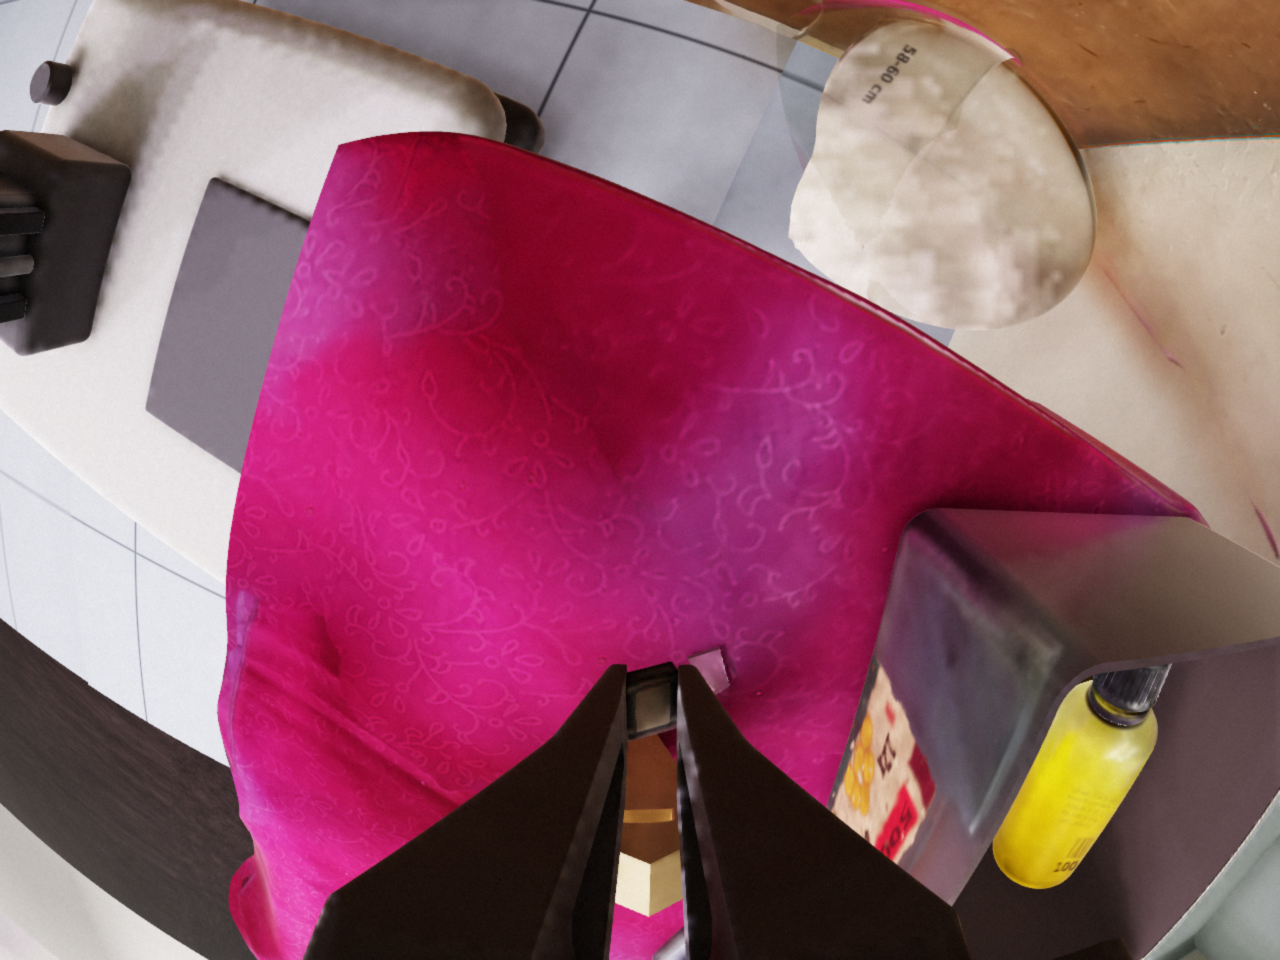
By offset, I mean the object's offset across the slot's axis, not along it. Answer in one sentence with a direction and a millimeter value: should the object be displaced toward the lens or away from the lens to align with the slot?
It should be displaced 1.8 mm away from the lens.
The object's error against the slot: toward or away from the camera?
Toward
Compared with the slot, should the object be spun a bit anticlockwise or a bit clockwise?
clockwise
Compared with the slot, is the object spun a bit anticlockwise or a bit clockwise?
anticlockwise
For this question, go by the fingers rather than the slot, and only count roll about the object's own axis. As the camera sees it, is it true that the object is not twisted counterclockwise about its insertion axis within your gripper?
No
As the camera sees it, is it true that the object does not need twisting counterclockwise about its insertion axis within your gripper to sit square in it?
Yes
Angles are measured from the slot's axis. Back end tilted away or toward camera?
toward
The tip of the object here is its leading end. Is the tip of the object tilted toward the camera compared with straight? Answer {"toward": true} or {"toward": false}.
{"toward": false}
